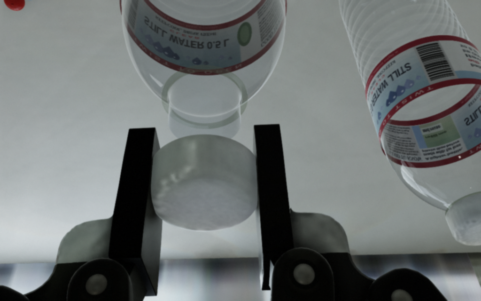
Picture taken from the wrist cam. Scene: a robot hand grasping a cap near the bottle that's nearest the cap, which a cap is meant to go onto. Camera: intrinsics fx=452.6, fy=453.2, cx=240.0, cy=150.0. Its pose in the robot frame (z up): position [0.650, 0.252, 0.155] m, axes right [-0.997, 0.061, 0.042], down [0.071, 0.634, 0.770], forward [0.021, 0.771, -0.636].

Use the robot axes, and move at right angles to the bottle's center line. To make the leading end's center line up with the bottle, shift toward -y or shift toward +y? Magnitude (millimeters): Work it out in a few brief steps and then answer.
Move to the right ≈ -0.2 mm, along [-0.99, 0.13, 0.00]
Move further from the camera ≈ 6.2 mm, along [0.13, 0.99, 0.00]
y: -0.2 × 0.13 + 6.2 × 0.99 = 6.1 mm
Answer: 6.1 mm +y
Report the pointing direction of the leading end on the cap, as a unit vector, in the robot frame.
[0.00, 0.01, -1.00]
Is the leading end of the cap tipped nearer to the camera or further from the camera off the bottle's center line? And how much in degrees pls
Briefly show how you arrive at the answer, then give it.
If it were straight, the cap would be seen about 53° from end-on
It's seen about 52° from end-on
Its tail end leans 53 - 52 = 1° nearer to the camera, so its leading end points further from the camera
Answer: 1° further
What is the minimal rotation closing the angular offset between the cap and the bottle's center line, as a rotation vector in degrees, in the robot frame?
[-1, 0, 0]
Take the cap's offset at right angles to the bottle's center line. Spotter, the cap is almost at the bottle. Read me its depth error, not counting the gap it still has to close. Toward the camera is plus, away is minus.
+6.2 mm
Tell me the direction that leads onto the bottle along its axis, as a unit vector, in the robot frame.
[0.00, 0.00, -1.00]
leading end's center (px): (205, 169)
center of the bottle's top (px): (204, 123)
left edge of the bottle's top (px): (167, 122)
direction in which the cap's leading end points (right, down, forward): [-0.04, -0.76, 0.65]
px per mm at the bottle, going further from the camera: 2.2
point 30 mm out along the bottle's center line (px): (203, 205)
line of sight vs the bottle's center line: 47°
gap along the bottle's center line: 22.5 mm
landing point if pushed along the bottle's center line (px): (205, 108)
